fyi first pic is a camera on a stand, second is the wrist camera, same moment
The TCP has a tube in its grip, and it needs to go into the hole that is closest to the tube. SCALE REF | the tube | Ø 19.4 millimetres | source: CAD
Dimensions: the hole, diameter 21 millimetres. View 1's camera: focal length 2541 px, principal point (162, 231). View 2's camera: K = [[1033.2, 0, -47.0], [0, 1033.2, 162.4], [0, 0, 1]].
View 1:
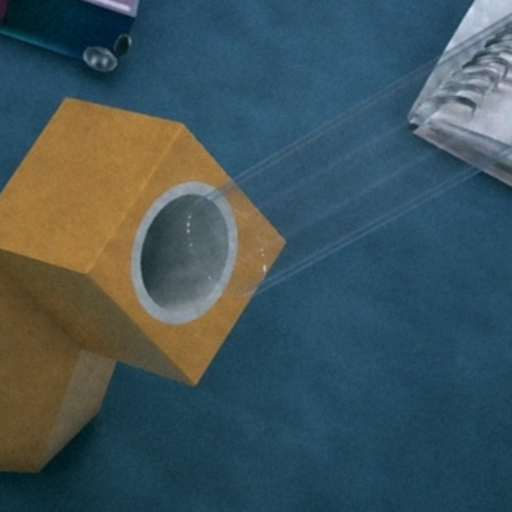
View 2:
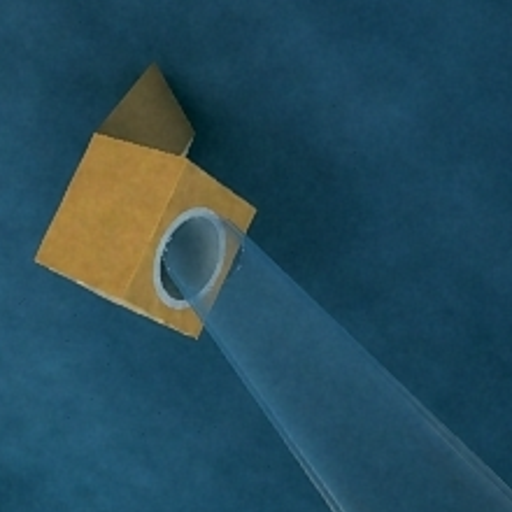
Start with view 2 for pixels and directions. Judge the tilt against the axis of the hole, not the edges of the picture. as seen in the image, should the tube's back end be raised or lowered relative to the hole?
it should be raised.
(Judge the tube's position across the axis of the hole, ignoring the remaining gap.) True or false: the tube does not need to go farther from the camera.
False
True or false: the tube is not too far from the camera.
True
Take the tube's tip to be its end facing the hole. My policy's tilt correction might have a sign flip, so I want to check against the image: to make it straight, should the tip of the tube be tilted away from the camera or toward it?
The tip should be tilted toward the camera.
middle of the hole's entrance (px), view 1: (185, 253)
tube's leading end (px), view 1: (225, 248)
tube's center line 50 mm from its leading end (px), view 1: (439, 125)
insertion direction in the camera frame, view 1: [-0.67, -0.18, 0.72]
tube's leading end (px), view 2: (204, 252)
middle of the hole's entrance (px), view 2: (190, 258)
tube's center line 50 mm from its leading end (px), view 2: (272, 332)
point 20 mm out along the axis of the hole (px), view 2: (258, 283)
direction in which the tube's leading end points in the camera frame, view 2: [-0.02, -0.22, 0.98]
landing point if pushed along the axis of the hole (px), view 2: (185, 245)
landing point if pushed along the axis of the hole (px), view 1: (202, 241)
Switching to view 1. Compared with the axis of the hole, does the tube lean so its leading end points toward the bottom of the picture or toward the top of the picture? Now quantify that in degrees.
down, 34°
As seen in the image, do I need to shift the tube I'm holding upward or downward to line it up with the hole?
downward
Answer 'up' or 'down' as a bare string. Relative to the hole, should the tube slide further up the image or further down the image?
down
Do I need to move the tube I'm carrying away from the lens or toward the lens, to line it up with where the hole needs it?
I need to move it toward the lens.
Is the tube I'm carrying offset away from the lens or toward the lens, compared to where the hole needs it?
It's offset away from the lens.
